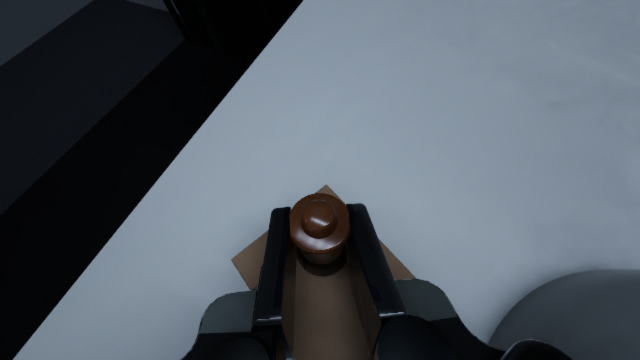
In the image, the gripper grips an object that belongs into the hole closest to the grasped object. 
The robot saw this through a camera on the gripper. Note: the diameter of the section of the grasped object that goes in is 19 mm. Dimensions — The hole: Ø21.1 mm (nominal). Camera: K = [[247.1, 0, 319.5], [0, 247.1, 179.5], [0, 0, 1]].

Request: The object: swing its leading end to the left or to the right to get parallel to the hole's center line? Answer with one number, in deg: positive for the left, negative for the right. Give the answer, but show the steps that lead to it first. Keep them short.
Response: Leading end at [321, 242]
20 mm back along its center line: [319, 225]
If it were straight, that would be at [317, 228]
The difference has a component of 1.7 px to the right
At about 3.13 px/mm, that's 1.7 / 3.13 = 0.5 mm
Its upper end leans asin(0.5 / 20) = 1° that way, so its leading end points to the left
So: -1

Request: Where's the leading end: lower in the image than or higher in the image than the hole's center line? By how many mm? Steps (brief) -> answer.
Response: Leading end at [321, 242], hole at [322, 247]
Gap along the axis ≈ 1.7 mm
Pushed straight in, it lands at [321, 242]
Its miss has a component of 5.0 px toward the top of the picture
Scale that way ≈ 2.57 px/mm
Offset = 5.0 / 2.57 = 1.9 mm
So: Higher, 1.9 mm

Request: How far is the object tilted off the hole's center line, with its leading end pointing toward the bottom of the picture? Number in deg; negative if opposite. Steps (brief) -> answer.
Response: Leading end at [321, 242]
20 mm back along its center line: [319, 225]
If it were straight, that would be at [317, 228]
The difference has a component of 3.2 px toward the top of the picture
At about 3.08 px/mm, that's 3.2 / 3.08 = 1.0 mm
Its upper end leans asin(1.0 / 20) = 3° that way, so its leading end points toward the bottom of the picture
So: 3
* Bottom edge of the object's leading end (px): [321, 264]
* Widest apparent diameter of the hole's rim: 55 px
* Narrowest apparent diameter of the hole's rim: 53 px
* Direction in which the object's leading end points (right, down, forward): [0.03, 0.49, 0.87]
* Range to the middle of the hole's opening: 10.1 cm
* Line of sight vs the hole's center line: 11°
